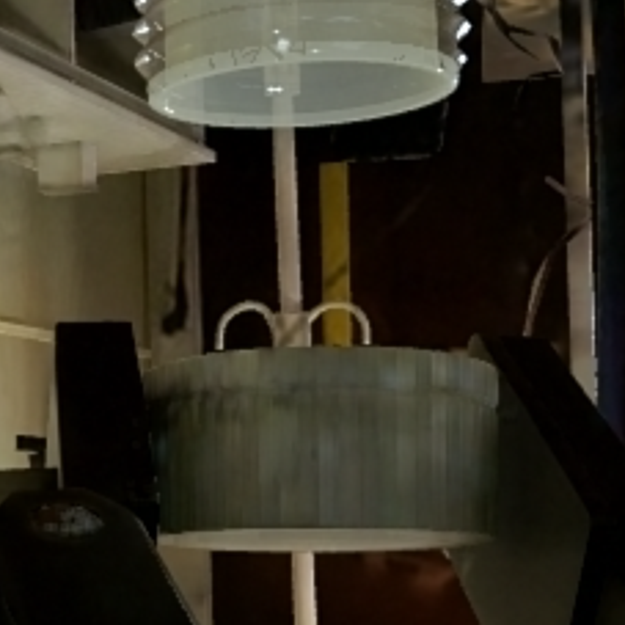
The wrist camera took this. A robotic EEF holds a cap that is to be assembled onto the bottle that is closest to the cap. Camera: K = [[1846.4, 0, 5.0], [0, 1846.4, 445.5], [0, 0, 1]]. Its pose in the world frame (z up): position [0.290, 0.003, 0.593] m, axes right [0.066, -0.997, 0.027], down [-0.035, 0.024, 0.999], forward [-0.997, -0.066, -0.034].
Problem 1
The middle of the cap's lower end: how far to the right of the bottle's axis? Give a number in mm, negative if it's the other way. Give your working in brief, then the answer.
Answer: Leading end at (316, 374), bottle at (301, 96)
Gap along the axis ≈ 22.1 mm
Pushed straight on, it lands at (308, 122)
Its miss has a component of 6.1 px to the right
Scale that way ≈ 12.0 px/mm
Offset = 6.1 / 12.0 = 0.5 mm
Final answer: +0.5
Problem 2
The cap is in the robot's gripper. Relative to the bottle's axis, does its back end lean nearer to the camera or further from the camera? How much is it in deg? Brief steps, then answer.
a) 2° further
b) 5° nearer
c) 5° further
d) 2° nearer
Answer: If it were straight, the cap would be seen about 86° from end-on
It's seen about 81° from end-on
Its back end leans 86 - 81 = 5° nearer to the camera, so its leading end points further from the camera
Final answer: b
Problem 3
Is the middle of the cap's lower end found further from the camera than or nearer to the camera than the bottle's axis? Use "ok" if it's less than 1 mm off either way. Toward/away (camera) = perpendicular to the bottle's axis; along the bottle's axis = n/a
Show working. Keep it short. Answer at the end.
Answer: Leading end at (316, 374), bottle at (301, 96)
Gap along the axis ≈ 22.1 mm
Pushed straight on, it lands at (308, 122)
Its miss has a component of 26.1 px further from the camera
Scale that way ≈ 2.47 px/mm
Offset = 26.1 / 2.47 = 10.6 mm
Final answer: Further
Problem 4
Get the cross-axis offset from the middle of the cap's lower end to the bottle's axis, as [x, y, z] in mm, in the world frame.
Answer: [10.2, 2.9, 0.0]
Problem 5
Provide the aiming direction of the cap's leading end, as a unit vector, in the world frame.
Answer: [-0.09, -0.04, -1.00]
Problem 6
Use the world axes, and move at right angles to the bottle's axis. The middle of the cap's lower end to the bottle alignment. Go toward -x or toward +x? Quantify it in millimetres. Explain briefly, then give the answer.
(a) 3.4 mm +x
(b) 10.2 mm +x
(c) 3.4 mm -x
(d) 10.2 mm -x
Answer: Move to the right ≈ -0.5 mm, along [0.23, -0.97, 0.00]
Move further from the camera ≈ -10.6 mm, along [-0.97, -0.23, 0.00]
x: -0.5 × 0.23 + -10.6 × -0.97 = 10.2 mm
Final answer: b
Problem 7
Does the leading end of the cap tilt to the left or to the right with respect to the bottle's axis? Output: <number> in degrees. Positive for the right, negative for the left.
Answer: +1
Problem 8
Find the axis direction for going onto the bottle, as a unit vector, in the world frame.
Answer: [0.00, 0.00, -1.00]
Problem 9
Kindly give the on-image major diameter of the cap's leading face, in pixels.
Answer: 355 px
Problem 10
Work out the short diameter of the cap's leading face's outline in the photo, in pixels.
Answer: 57 px
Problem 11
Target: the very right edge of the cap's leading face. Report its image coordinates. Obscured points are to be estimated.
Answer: (497, 371)
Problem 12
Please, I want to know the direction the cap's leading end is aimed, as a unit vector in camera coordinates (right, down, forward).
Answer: [0.01, -0.99, 0.12]
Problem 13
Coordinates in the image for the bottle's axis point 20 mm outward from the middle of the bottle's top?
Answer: (309, 340)
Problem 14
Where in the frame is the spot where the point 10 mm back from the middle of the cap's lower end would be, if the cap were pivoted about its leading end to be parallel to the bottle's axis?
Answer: (320, 489)
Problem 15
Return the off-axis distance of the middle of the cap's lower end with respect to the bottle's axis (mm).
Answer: 10.6 mm
